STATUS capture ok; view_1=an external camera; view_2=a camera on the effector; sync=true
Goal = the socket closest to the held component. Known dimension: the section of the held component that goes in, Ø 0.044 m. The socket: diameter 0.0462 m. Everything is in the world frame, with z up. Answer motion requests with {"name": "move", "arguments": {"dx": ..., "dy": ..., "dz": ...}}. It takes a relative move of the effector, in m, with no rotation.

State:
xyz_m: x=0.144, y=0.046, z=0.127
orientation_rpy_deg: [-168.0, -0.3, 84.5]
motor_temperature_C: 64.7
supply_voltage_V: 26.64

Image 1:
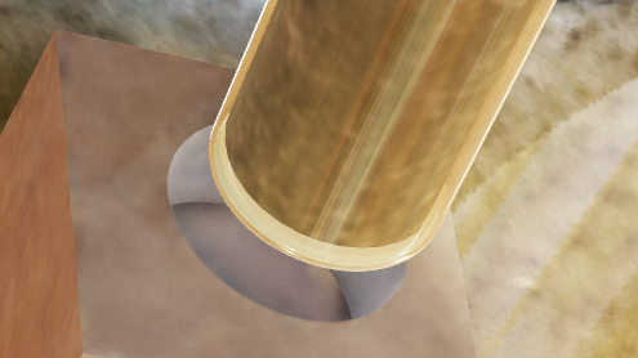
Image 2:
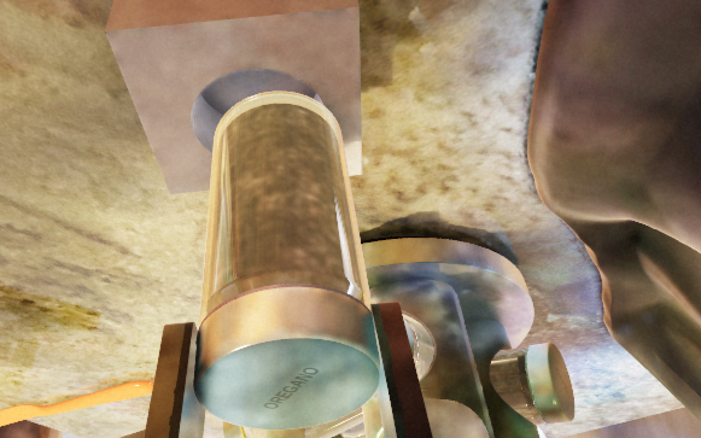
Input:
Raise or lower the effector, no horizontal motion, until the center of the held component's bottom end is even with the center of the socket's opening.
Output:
{"name": "move", "arguments": {"dx": 0.000, "dy": 0.000, "dz": -0.004}}

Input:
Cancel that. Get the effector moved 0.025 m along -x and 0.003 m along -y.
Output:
{"name": "move", "arguments": {"dx": -0.025, "dy": -0.003, "dz": 0.000}}
